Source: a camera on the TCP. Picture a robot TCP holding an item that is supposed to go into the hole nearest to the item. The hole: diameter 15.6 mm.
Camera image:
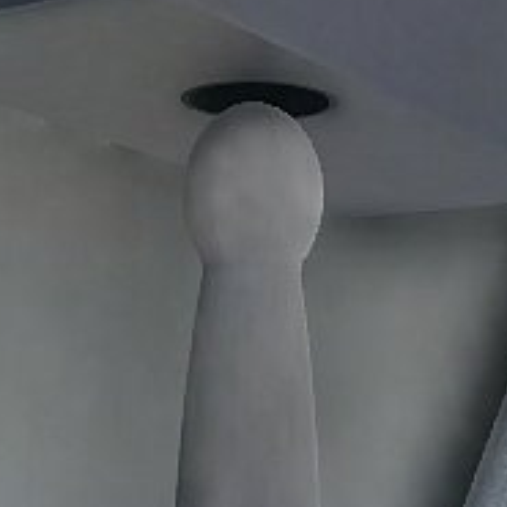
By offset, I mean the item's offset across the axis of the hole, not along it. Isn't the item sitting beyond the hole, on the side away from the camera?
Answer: No
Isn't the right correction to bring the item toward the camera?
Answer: No
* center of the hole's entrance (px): [259, 101]
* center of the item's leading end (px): [254, 103]
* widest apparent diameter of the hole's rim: 141 px
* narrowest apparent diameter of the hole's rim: 36 px
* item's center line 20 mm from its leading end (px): [251, 292]
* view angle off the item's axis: 75°
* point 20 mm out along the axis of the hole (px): [253, 282]
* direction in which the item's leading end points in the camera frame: [0.02, -0.96, 0.27]
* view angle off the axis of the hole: 75°
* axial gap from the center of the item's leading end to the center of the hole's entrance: 2.2 mm
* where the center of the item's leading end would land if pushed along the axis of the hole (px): [254, 83]
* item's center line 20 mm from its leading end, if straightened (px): [248, 292]
